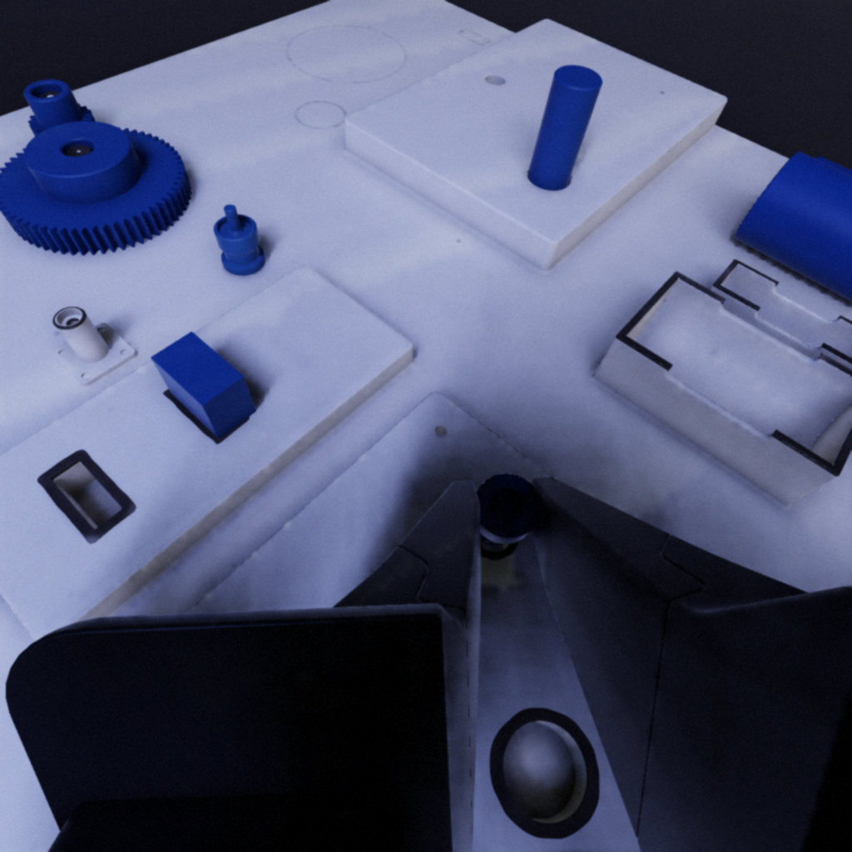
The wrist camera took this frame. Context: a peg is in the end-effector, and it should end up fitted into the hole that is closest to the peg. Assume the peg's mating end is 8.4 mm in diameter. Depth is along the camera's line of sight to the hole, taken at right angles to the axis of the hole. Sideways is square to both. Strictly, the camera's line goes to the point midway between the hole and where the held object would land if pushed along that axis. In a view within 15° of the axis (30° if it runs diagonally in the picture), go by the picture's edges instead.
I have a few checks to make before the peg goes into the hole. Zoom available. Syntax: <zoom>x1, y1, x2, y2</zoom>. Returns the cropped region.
<zoom>440, 470, 560, 590</zoom>
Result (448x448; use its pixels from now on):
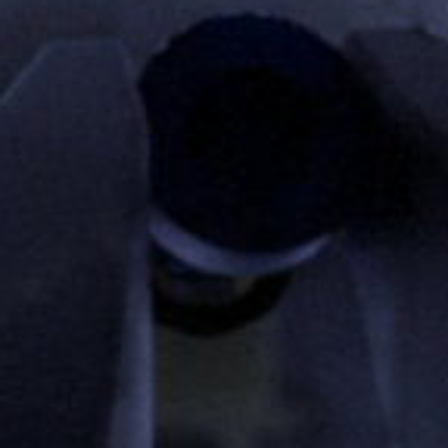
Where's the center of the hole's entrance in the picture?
(199, 240)
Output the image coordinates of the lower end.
(200, 224)
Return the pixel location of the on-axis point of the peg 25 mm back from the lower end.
(239, 152)
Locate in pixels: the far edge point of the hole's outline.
(227, 186)
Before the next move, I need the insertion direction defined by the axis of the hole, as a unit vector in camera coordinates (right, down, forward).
[-0.07, 0.52, 0.85]
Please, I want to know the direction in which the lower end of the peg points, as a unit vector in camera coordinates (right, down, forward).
[0.04, 0.34, 0.94]
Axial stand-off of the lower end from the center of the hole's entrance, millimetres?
3 mm
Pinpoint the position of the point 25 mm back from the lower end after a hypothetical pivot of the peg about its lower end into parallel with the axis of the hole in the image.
(286, 59)
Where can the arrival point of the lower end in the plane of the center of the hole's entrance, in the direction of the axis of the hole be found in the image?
(193, 238)
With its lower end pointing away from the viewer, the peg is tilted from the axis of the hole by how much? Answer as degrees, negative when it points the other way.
14
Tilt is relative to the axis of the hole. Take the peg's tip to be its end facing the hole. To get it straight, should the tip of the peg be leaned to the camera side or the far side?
Lean it 14° to the camera side.
